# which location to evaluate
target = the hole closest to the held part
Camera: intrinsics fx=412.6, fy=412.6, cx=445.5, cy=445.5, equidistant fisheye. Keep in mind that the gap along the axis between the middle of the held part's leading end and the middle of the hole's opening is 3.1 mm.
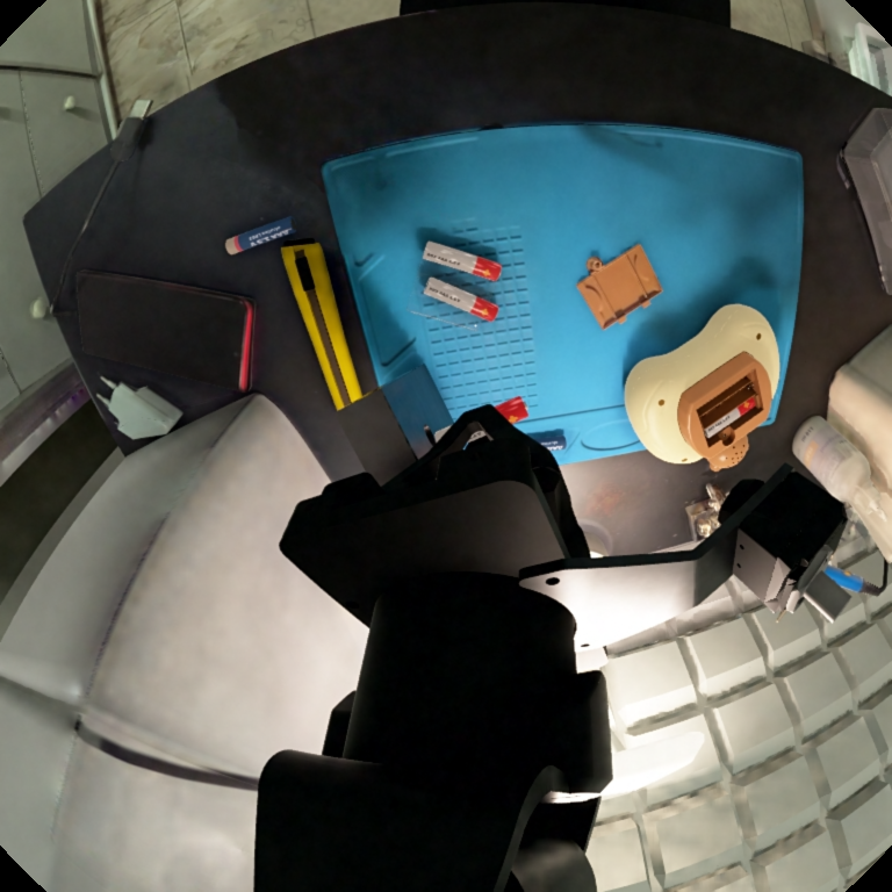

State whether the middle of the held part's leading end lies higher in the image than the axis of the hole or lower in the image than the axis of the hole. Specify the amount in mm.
lower, 4.8 mm
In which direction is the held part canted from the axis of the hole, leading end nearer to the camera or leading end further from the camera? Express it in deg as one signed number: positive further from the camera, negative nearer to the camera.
0
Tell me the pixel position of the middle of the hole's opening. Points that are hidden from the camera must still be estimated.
(430, 435)
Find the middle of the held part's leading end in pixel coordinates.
(439, 442)
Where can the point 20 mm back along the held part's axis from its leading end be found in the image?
(478, 425)
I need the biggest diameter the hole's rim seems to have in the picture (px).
25 px
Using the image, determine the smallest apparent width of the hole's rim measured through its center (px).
6 px
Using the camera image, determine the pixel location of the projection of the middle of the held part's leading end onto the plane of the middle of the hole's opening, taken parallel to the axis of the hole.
(433, 445)
